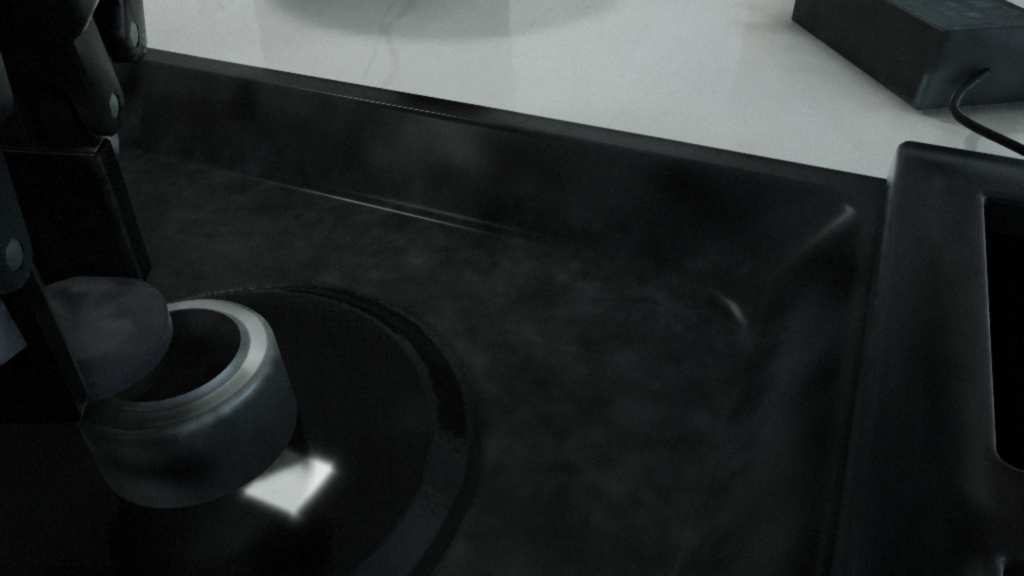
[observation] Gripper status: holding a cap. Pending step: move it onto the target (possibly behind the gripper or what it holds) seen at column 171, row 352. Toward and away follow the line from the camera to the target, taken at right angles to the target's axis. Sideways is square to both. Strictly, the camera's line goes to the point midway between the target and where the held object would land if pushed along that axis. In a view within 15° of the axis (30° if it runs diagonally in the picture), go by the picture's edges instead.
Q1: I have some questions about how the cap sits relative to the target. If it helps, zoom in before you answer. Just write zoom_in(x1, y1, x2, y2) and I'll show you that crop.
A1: zoom_in(0, 136, 440, 576)
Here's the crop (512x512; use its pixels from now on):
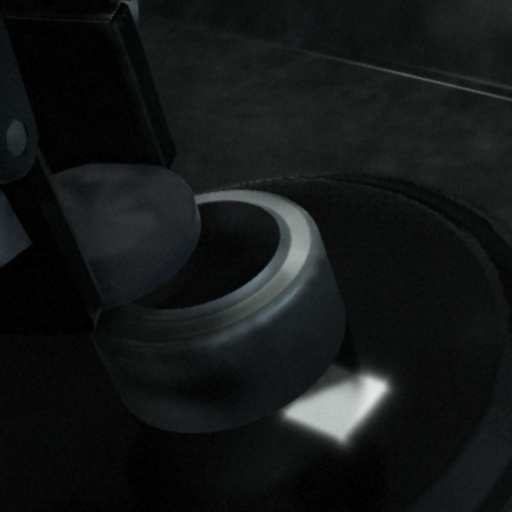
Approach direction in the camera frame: [0.01, 0.78, 0.62]
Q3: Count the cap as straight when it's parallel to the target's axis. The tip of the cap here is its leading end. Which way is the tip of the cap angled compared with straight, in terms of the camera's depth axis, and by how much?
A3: Away from the camera, 7.2°
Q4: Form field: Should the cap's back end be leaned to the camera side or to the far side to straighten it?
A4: The back end should be leaned 7.2° to the far side.
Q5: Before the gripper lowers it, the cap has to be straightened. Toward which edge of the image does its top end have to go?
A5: Left
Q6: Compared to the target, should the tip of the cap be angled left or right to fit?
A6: Right.
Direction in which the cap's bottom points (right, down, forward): [-0.09, 0.73, 0.68]
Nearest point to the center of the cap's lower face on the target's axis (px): (191, 233)
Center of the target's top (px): (199, 252)
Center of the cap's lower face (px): (102, 243)
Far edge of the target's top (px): (176, 207)
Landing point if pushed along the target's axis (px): (111, 262)
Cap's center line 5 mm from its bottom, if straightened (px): (92, 223)
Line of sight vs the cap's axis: 46.9°
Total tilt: 7.4°
